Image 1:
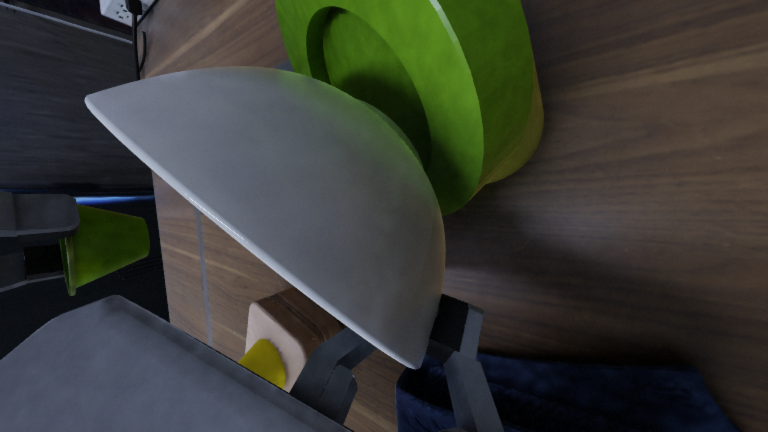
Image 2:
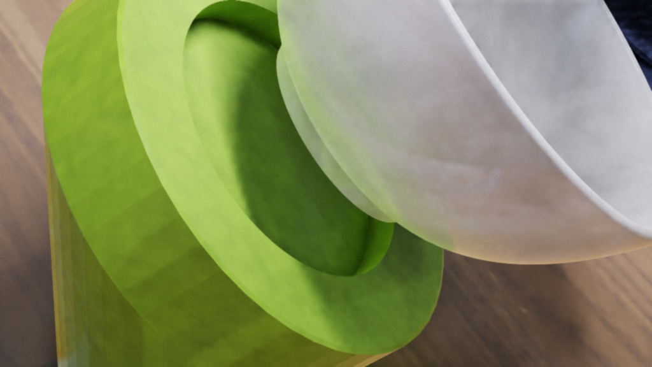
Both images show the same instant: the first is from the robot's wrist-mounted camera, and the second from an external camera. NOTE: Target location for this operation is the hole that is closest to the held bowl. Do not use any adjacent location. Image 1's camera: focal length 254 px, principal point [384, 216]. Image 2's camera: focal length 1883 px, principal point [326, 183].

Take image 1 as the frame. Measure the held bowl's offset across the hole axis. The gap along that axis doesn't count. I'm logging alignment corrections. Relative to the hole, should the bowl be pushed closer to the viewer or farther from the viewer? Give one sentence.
It should be pushed closer to the viewer.
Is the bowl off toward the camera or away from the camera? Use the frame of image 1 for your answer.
away from the camera
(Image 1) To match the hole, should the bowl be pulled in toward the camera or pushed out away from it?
Pulled in
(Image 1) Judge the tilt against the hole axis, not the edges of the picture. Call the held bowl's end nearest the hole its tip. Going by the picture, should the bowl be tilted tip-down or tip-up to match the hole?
tip-down
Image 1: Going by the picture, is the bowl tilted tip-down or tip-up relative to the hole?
tip-up
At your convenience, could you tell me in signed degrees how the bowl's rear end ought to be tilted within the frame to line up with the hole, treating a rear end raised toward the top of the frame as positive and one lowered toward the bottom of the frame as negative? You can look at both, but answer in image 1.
+7.9°
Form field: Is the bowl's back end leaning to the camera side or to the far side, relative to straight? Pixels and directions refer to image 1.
The back end leans 2.7° to the camera side.
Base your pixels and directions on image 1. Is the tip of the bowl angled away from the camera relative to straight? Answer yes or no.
yes
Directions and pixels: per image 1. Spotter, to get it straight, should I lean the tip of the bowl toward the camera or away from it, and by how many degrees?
Toward the camera, 2.7°
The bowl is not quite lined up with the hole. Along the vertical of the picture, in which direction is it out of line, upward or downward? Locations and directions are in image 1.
Downward
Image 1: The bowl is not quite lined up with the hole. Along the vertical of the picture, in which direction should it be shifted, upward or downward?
Upward
